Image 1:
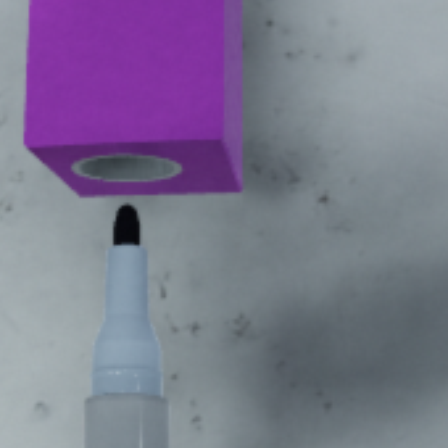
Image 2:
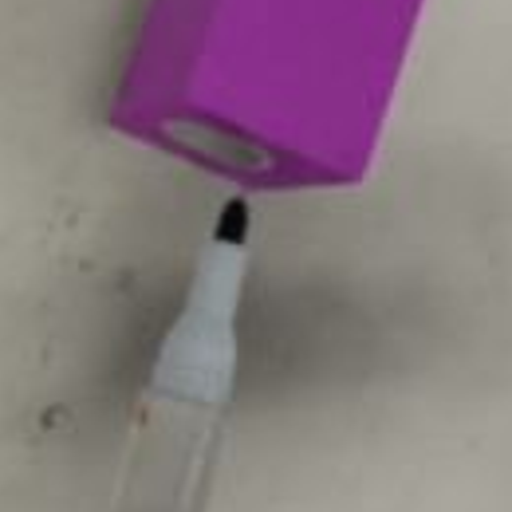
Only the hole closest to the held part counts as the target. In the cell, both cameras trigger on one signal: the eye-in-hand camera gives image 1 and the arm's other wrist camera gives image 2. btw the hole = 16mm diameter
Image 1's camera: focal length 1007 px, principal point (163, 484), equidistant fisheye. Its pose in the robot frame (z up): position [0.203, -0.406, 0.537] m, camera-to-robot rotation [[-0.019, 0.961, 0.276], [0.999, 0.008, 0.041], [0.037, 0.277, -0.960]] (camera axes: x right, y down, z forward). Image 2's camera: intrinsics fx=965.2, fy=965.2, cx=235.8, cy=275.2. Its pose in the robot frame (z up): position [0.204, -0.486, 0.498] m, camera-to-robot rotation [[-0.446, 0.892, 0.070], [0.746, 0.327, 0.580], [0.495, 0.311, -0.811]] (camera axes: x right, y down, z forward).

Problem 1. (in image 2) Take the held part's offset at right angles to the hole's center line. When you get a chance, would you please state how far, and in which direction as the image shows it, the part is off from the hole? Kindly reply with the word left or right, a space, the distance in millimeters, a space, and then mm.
right 6 mm
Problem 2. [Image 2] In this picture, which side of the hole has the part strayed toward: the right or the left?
It has strayed toward the right.
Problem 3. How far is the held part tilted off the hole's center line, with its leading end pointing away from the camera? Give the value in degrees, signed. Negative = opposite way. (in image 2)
6
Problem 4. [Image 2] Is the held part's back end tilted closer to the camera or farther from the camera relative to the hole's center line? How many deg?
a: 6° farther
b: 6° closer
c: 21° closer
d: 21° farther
b
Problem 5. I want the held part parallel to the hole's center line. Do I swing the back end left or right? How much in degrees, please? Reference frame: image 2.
left, 5°
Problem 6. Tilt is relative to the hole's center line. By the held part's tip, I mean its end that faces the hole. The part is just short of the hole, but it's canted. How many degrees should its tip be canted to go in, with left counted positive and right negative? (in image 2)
-5°
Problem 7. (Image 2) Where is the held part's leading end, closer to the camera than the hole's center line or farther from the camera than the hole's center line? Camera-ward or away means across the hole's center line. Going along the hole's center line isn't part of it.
closer
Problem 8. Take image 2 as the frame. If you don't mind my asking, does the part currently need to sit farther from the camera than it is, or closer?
farther
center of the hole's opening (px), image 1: (126, 168)
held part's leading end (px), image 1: (127, 204)
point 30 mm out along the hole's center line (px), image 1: (124, 345)
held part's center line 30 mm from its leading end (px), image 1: (126, 393)
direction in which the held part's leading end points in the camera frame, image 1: [0.00, -1.00, 0.07]
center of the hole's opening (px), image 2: (217, 145)
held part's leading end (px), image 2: (239, 199)
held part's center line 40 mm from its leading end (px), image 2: (171, 462)
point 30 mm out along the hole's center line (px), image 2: (154, 322)
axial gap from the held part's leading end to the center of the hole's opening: 9 mm
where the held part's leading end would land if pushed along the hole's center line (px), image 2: (258, 145)
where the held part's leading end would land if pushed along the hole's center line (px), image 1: (128, 152)
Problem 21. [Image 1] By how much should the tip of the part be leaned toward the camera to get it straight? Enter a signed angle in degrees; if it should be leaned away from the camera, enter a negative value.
8°
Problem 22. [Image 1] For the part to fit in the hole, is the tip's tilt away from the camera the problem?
Yes
